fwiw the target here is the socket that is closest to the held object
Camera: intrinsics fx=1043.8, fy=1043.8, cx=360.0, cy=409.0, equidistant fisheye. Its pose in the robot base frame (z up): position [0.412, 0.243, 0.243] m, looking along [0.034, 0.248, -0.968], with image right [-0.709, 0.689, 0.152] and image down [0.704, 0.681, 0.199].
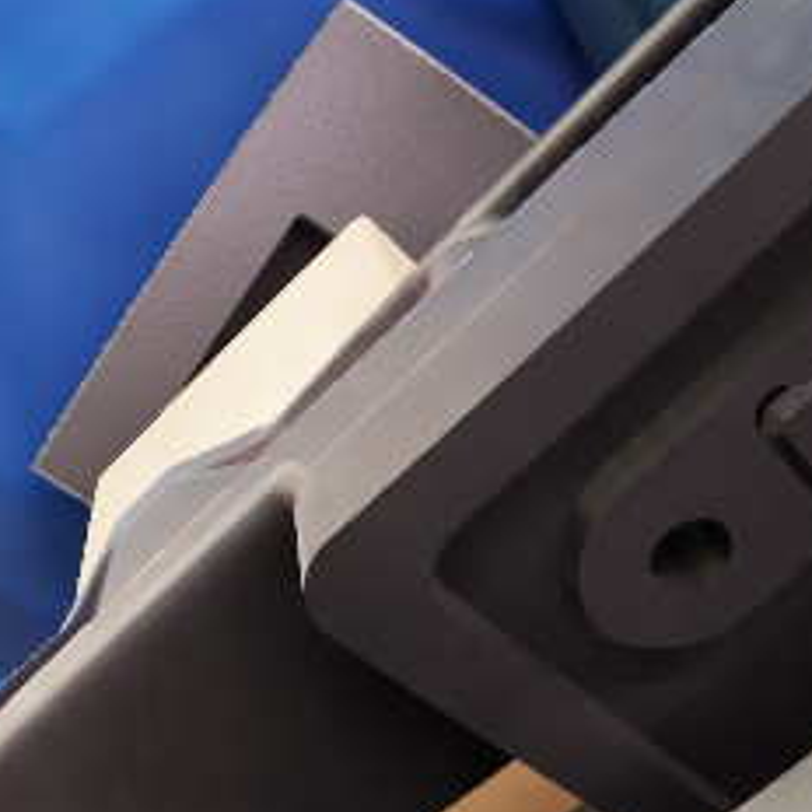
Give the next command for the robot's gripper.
Swing the held object's rear end 14° up in the image, pivoting on its leading end. Twist it 9° counterclockwise, as seen from its rear end. Shift the held object 3.3 mm right and 3.2 mm down in the image. Then slide it straight in.
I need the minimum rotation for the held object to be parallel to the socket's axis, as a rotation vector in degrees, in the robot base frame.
[9, -11, 0]
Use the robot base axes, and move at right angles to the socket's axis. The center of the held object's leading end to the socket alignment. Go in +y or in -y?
+y
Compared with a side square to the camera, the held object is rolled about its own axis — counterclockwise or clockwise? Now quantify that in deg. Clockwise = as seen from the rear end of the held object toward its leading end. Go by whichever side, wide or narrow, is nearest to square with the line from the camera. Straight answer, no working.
counterclockwise, 32°
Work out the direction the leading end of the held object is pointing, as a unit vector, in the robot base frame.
[-0.18, -0.16, -0.97]
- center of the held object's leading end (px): (355, 464)
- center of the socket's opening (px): (337, 422)
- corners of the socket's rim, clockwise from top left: (300, 211), (538, 376), (372, 614), (130, 468)
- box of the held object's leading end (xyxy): [96, 211, 602, 666]
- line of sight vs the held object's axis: 29°
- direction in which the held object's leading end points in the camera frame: [-0.12, -0.43, 0.89]
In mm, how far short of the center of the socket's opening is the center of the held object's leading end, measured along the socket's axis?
Can't tell exactly when looking along the axis: roughly 31 to 54 mm. A side view would help.
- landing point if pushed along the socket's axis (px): (321, 407)
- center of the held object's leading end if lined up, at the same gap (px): (375, 483)
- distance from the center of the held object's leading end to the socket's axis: 4.6 mm
